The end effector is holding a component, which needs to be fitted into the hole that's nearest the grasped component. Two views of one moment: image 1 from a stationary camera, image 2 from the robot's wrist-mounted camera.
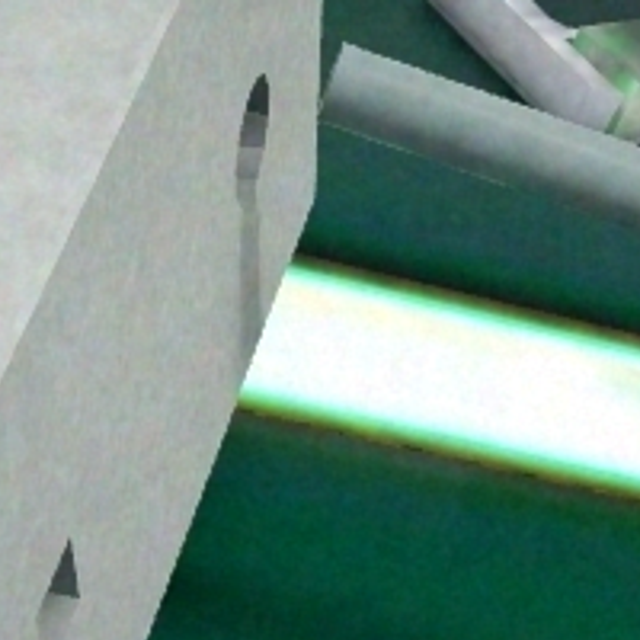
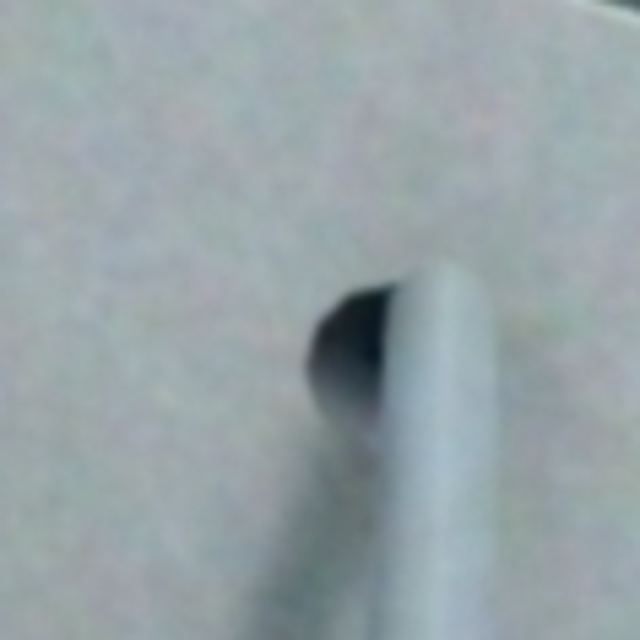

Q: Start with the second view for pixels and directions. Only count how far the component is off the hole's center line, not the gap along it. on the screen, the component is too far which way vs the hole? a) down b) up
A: b
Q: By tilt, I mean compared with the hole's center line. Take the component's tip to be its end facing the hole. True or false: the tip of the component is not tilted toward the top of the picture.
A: False
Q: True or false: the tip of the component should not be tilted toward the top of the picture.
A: True
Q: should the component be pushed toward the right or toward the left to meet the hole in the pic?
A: toward the left
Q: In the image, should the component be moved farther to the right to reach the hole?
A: No
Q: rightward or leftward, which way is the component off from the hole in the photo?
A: rightward
